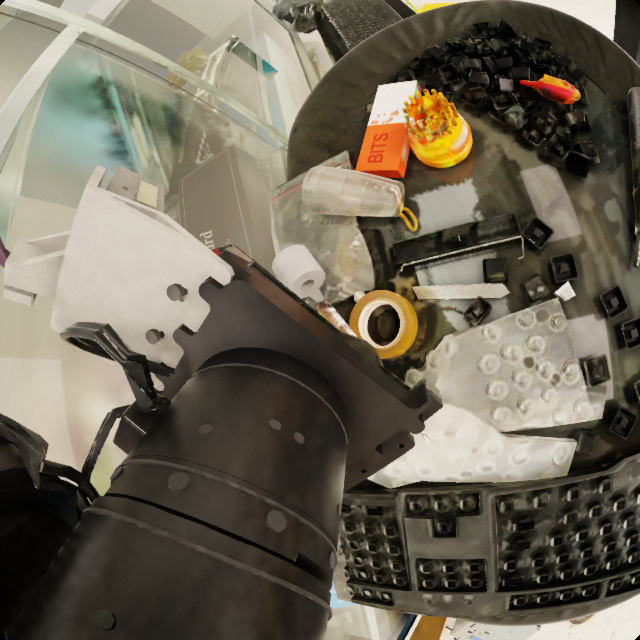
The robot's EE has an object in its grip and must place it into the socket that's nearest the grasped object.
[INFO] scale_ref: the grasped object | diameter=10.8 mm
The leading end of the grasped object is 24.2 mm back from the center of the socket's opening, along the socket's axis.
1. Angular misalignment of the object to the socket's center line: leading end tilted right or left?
Left
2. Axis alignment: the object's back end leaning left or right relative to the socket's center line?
Right
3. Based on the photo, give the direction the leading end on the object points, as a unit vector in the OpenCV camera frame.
[-0.55, -0.72, 0.42]
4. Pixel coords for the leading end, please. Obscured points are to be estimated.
(321, 304)
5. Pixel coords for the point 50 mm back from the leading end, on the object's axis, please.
(364, 359)
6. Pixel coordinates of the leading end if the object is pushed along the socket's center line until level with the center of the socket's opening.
(304, 280)
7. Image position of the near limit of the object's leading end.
(319, 302)
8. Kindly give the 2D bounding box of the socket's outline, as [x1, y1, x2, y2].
[300, 279, 313, 290]
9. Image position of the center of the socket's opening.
(307, 285)
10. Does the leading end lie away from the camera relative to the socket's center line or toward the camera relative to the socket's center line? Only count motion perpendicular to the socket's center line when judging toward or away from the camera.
Toward
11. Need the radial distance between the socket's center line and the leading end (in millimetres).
7.5 mm
